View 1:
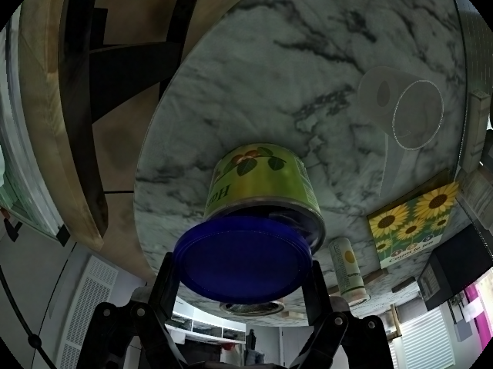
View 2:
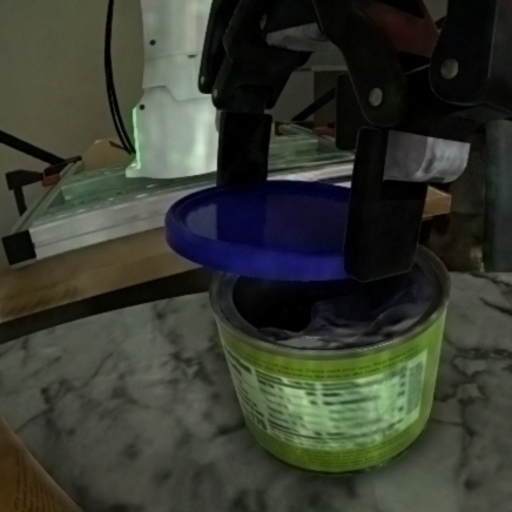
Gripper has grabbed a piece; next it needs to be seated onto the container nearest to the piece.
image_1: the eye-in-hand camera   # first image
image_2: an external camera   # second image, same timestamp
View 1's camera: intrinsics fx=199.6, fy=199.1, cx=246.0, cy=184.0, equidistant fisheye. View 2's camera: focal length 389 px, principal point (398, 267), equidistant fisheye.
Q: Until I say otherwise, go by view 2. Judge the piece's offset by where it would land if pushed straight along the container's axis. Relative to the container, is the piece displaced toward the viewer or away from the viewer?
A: Away from the viewer

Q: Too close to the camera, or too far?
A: Too far.

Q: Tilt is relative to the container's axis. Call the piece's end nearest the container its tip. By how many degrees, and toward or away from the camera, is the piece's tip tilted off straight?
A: 5 degrees, toward the camera.

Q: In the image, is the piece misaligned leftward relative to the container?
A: Yes

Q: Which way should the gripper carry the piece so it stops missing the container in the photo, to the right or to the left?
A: It should carry it to the right.

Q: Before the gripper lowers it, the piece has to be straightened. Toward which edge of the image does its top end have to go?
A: Left

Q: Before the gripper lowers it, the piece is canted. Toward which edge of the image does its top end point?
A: Right
